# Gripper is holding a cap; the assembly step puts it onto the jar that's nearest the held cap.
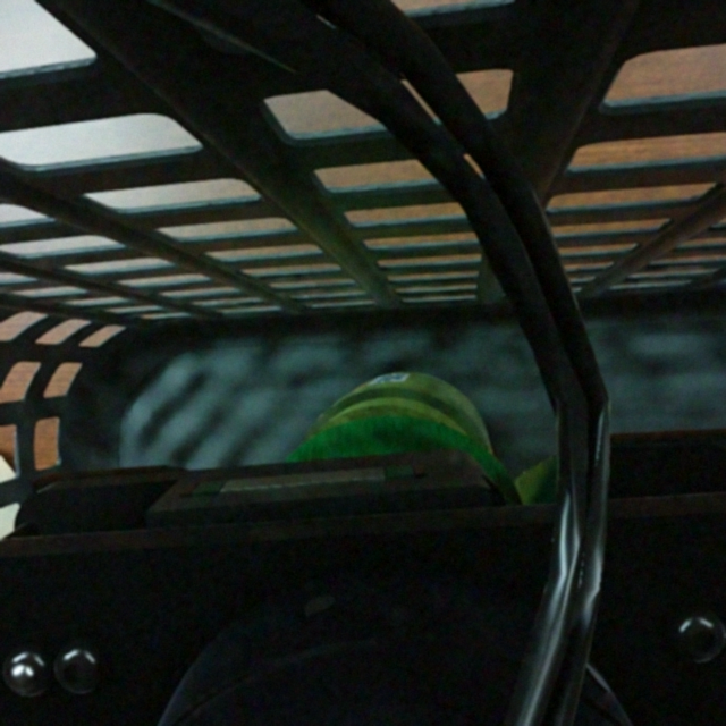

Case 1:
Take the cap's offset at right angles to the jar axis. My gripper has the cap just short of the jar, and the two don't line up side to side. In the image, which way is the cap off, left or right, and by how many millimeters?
Right, 3.7 mm

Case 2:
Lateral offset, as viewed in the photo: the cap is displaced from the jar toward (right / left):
Right

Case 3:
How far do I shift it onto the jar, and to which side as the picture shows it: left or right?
3.7 mm to the left

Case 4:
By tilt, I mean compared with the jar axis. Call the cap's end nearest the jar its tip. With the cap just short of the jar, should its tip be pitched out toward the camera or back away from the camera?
Back away from the camera

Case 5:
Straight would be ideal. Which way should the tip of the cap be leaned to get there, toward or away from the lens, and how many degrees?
Away from the lens, 13.9°

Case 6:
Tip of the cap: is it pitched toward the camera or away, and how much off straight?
Toward, 13.9°

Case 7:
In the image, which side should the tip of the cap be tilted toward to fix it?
Right
